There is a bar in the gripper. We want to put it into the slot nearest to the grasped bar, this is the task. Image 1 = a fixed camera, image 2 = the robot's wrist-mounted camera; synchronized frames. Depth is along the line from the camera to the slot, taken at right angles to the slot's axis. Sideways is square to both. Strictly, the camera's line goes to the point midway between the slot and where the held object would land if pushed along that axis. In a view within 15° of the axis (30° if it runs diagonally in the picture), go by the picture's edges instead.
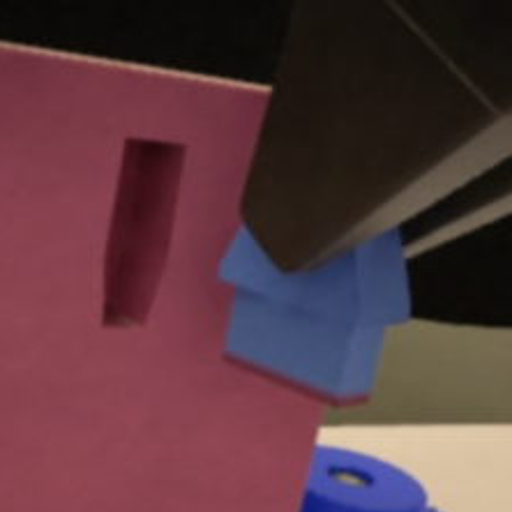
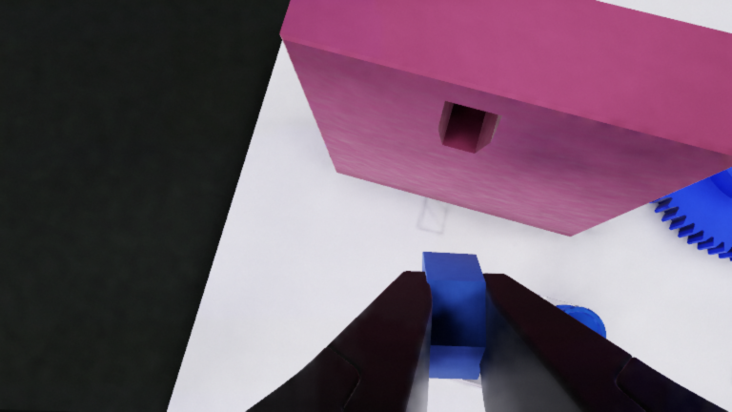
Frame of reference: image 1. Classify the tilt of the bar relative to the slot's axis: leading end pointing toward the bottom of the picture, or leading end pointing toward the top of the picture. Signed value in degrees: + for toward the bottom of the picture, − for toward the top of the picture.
6
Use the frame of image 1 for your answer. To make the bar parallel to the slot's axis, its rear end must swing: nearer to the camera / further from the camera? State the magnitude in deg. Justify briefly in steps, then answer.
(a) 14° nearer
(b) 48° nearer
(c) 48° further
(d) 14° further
Leading end at x=246, y=256
20 mm back along its center line: x=378, y=298
If it were straight, that would be at x=344, y=302
The difference has a component of 31.8 px further from the camera
At about 6.77 px/mm, that's 31.8 / 6.77 = 4.7 mm
Its rear end leans asin(4.7 / 20) = 14° that way, so its leading end points nearer to the camera
Answer: a
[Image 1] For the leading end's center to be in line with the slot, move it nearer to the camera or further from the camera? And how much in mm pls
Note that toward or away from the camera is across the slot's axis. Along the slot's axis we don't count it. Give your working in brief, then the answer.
Image 1: leading end at x=246, y=256, slot at x=140, y=236
Image 2: leading end at x=449, y=251, slot at x=465, y=131
Let g be the gap along the axis, d the offset away from image 1's camera, and s the offset downward in image 1
s ≈ -3.8 mm
In image 1 it looks 12.9 mm out along the axis: 0.52 g + 0.86 d + 0.02 s = 12.9
In image 2 it looks 20.6 mm out along the axis: 0.96 g + 0.1 d + 0.27 s = 20.6
Solving: g = 22.4 mm, d = 1.6 mm
Answer: 1.6 mm nearer
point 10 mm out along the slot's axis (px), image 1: x=174, y=254
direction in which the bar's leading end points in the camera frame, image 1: [-0.66, -0.28, 0.70]
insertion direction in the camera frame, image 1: [-0.45, -0.31, 0.84]
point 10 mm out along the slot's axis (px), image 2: x=451, y=182
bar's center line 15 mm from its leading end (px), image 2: x=450, y=339
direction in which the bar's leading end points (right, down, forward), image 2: [0.02, -0.98, 0.19]
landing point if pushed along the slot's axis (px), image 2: x=482, y=130
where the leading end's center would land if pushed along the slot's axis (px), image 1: x=160, y=216
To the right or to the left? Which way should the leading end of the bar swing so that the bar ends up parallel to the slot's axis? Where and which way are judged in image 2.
right
